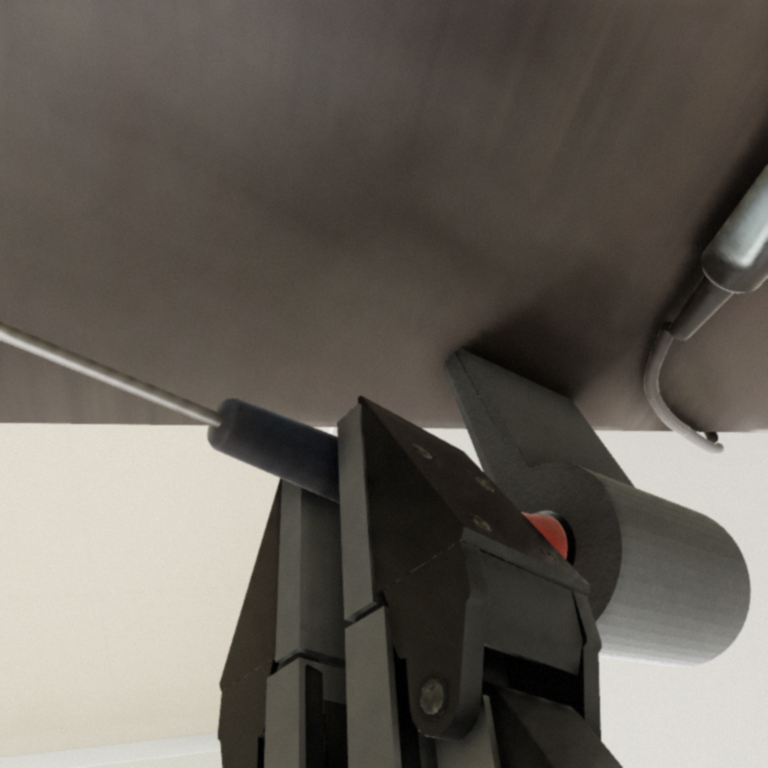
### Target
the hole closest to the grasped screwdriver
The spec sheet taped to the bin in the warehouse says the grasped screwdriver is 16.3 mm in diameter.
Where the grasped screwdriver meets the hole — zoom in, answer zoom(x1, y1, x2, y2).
zoom(430, 430, 640, 640)
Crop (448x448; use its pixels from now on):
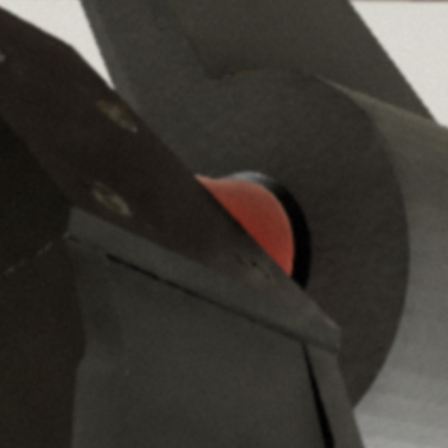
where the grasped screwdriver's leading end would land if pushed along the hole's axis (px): (279, 271)
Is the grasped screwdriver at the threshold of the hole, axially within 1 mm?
no
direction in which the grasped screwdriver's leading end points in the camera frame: [0.75, 0.39, 0.54]
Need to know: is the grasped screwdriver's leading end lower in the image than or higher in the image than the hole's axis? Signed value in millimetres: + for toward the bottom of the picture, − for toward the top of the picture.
0.5
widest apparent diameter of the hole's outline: 173 px
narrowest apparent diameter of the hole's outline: 134 px
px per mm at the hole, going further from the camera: 7.3
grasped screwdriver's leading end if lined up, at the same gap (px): (192, 244)
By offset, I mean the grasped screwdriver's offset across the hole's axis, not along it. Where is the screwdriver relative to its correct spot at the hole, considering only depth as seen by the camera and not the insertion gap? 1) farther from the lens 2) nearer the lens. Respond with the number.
2
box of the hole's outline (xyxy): [175, 172, 310, 344]
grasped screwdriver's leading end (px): (231, 259)
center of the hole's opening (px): (240, 256)
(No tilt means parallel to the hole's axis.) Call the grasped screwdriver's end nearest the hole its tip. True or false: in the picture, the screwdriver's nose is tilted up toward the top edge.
False
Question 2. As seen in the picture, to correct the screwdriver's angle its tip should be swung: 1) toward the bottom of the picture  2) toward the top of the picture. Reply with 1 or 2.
2
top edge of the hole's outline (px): (257, 172)
